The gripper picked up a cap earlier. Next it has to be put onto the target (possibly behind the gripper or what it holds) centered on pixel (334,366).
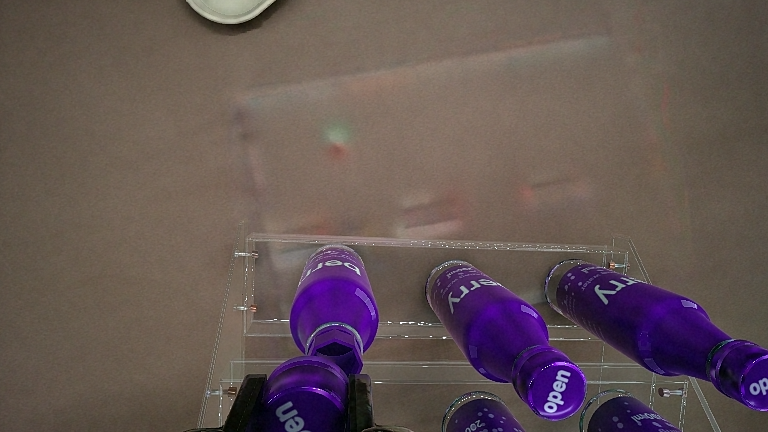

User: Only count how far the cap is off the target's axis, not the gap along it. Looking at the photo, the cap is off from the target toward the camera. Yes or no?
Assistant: Yes
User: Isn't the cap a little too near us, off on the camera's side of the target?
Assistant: Yes
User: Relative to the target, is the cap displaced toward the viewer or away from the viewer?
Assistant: Toward the viewer
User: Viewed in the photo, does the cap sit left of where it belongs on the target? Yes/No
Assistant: Yes
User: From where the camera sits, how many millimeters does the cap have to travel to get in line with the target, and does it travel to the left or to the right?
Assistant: 9.1 mm, to the right
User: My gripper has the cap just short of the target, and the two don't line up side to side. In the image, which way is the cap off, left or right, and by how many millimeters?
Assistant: Left, 9.1 mm
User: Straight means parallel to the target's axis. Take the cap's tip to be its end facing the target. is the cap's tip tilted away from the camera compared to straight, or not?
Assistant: no
